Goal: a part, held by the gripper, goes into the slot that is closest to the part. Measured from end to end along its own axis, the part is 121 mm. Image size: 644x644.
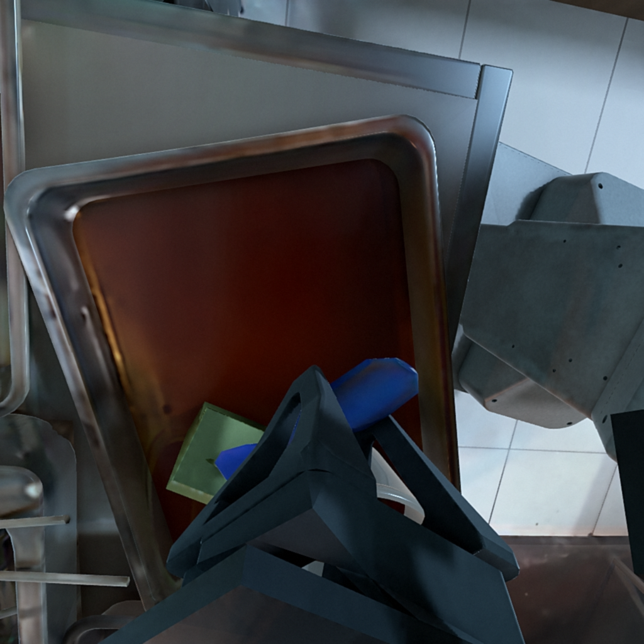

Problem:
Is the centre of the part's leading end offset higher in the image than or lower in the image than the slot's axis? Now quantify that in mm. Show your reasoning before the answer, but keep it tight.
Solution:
Leading end at (230,478), slot at (234,469)
Gap along the axis ≈ 26.8 mm
Pushed straight in, it lands at (221,484)
Its miss has a component of 15.1 px down in the image
Scale that way ≈ 1.83 px/mm
Offset = 15.1 / 1.83 = 8.3 mm
Answer: lower, 8.3 mm
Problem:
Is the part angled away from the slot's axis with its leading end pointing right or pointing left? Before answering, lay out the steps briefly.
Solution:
Leading end at (230,478)
50 mm back along its center line: (287,443)
If it were straight, that would be at (253,465)
The difference has a component of 35.4 px right
At about 2.22 px/mm, that's 35.4 / 2.22 = 15.9 mm
Its tail end leans asin(15.9 / 50) = 19° that way, so its leading end points left
Answer: left
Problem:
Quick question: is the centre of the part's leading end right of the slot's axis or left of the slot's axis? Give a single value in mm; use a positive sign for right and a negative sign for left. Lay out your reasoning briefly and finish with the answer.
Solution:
Leading end at (230,478), slot at (234,469)
Gap along the axis ≈ 26.8 mm
Pushed straight in, it lands at (221,484)
Its miss has a component of 11.1 px left
Scale that way ≈ 1.72 px/mm
Offset = 11.1 / 1.72 = 6.5 mm
Answer: -6.5
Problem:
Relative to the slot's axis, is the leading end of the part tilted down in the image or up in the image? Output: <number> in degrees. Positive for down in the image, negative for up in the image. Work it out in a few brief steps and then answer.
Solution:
Leading end at (230,478)
50 mm back along its center line: (287,443)
If it were straight, that would be at (253,465)
The difference has a component of 25.5 px up in the image
At about 2.38 px/mm, that's 25.5 / 2.38 = 10.7 mm
Its tail end leans asin(10.7 / 50) = 12° that way, so its leading end points down in the image
Answer: 12
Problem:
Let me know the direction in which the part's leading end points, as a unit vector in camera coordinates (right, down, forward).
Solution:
[-0.65, 0.53, 0.55]
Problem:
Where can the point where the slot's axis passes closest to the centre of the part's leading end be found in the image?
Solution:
(244,463)
